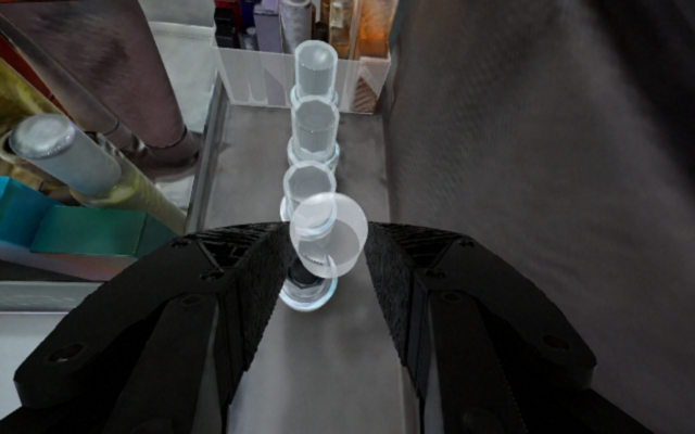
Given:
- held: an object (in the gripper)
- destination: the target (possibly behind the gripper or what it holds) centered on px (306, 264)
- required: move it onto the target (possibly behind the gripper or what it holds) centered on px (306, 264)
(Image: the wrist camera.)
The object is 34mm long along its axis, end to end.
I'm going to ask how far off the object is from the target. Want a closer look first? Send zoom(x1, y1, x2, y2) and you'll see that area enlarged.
zoom(260, 200, 400, 340)
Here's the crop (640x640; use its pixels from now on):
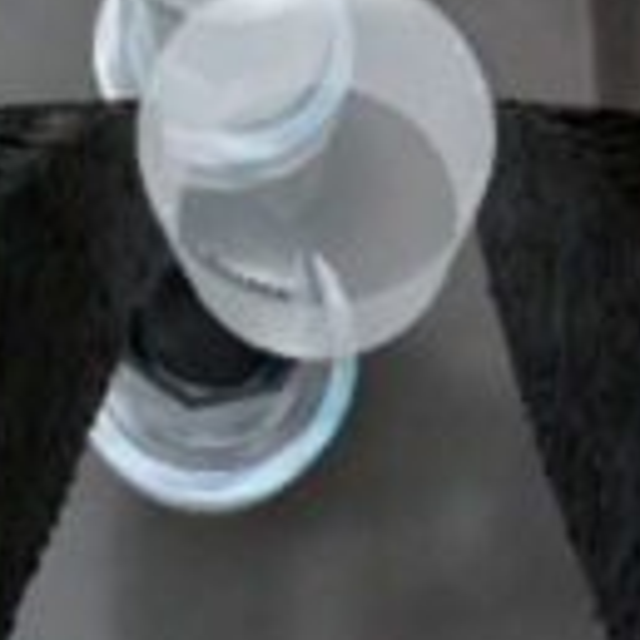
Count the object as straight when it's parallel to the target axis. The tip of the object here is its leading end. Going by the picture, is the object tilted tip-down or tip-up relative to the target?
tip-up
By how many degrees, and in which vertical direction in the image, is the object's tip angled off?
2° up
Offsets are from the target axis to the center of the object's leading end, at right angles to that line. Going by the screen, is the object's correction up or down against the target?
The correction is down on the screen.
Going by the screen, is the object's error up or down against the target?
The error is up on the screen.
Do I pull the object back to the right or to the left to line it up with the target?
left
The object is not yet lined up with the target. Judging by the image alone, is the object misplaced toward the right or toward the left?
Toward the right
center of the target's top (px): [216, 297]
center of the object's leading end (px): [318, 217]
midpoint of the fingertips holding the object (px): [318, 149]
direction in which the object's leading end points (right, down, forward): [-0.06, 0.34, 0.94]
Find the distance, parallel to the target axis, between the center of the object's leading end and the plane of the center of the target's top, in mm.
Hard to tell when looking along the axis: probably 0 to 15 mm. A look from the side would settle it.
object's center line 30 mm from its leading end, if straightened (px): [345, 129]
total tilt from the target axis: 5°
